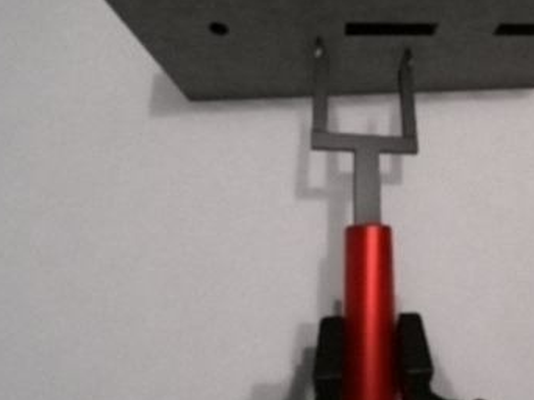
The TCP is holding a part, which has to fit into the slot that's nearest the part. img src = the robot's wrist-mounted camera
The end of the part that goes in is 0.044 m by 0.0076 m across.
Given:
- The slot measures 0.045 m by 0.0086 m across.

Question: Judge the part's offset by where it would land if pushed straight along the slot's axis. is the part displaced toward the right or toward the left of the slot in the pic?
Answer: toward the left
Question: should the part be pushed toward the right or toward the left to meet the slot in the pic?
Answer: toward the right
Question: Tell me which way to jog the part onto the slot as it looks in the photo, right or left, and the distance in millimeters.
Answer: Right, 14.0 millimeters
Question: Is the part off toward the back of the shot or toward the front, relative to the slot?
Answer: Toward the front
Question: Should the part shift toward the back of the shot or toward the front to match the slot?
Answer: Toward the back
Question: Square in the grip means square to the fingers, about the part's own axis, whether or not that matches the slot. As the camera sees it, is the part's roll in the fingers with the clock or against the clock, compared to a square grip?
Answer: with the clock
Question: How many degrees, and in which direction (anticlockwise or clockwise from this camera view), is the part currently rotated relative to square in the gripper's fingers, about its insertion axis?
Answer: 8°, clockwise
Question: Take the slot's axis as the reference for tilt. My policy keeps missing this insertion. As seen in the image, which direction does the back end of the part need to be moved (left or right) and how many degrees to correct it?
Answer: Right, 6 degrees
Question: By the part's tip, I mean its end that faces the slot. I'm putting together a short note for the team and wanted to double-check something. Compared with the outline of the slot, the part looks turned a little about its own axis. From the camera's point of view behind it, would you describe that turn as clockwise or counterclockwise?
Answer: Clockwise
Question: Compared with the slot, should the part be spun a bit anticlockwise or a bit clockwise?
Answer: anticlockwise
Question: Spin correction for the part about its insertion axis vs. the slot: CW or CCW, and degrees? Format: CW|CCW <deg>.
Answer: CCW 5
